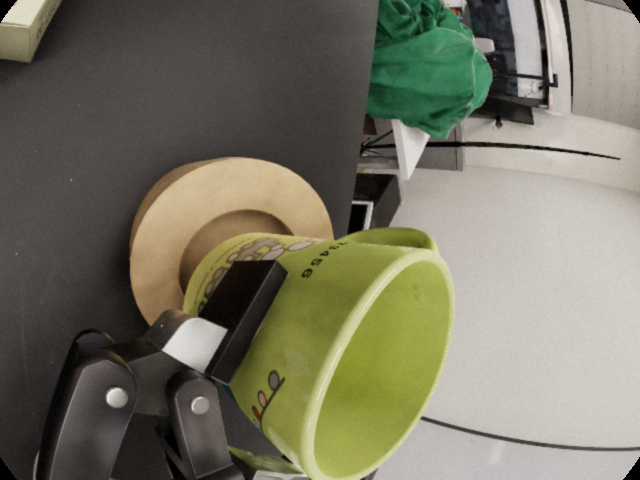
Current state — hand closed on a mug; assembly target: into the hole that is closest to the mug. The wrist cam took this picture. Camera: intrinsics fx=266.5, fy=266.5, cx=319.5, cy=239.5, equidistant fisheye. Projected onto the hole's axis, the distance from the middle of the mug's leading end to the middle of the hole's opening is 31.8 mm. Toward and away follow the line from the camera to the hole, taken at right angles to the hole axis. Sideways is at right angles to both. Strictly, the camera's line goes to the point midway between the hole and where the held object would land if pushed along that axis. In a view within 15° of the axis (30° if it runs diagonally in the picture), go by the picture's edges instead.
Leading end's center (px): (254, 306)
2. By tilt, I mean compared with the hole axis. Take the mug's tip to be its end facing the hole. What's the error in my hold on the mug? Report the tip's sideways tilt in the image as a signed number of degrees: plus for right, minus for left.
-15°
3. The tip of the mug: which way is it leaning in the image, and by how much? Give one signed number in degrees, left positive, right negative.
15°
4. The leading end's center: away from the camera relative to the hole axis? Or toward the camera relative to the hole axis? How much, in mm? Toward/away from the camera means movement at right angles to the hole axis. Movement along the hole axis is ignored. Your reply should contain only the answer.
3 mm away
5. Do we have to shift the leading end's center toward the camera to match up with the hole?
Yes
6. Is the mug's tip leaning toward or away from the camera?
It's leaning away from the camera.
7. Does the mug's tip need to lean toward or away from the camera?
It needs to lean toward the camera.
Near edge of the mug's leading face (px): (211, 249)
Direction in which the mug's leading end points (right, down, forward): [-0.68, -0.08, 0.73]
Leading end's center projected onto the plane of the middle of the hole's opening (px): (237, 281)
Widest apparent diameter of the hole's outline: 127 px
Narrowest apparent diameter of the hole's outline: 110 px
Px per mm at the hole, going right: 1.5
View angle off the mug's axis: 34°
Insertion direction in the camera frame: [-0.55, -0.32, 0.77]
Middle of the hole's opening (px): (243, 273)
